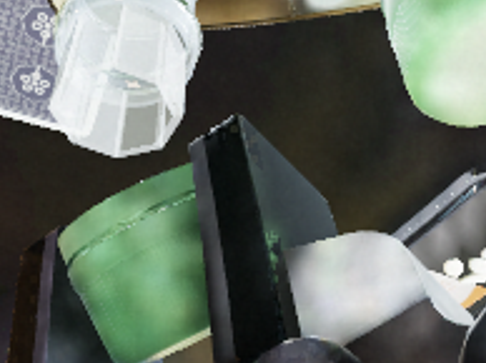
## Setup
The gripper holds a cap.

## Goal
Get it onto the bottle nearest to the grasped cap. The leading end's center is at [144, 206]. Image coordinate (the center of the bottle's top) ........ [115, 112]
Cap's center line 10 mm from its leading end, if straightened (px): [138, 268]
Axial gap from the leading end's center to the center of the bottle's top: 19.5 mm
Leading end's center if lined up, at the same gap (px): [99, 212]

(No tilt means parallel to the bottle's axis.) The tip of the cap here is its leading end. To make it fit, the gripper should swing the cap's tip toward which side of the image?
Right

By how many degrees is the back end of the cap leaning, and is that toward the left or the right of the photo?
31.9°, toward the right.

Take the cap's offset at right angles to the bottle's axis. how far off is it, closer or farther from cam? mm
closer, 2.7 mm

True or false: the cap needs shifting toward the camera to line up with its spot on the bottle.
False
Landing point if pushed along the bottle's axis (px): [154, 105]
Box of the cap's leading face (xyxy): [56, 158, 228, 248]
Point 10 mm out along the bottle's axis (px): [107, 160]

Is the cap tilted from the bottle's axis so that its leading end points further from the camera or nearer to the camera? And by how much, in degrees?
21.4 deg nearer
